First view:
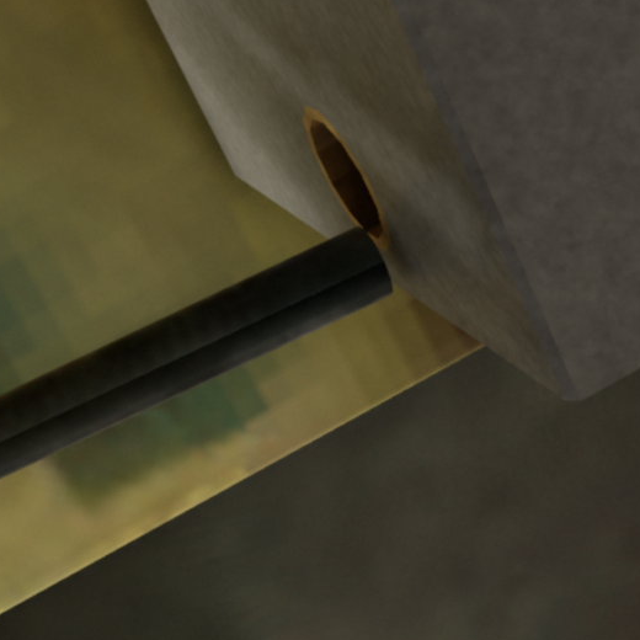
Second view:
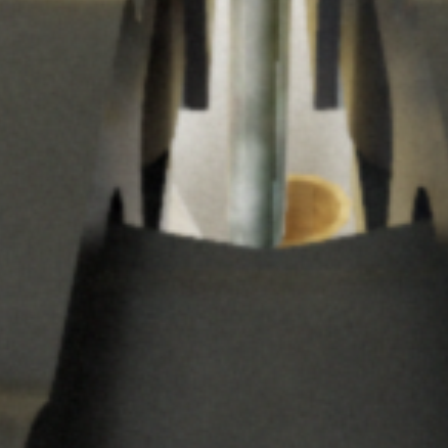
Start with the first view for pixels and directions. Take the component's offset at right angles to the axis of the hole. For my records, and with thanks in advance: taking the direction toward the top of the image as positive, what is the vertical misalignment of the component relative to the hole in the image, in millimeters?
-6.4 mm
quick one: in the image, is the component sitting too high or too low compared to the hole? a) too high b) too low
b
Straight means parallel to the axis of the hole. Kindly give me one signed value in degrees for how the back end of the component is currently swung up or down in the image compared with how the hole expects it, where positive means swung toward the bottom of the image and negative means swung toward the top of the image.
-4°
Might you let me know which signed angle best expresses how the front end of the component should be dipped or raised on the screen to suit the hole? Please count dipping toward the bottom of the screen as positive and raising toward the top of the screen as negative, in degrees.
-4°
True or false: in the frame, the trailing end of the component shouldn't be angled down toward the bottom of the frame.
False
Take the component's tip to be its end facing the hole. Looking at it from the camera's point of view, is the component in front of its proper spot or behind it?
front
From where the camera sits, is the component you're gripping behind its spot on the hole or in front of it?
In front
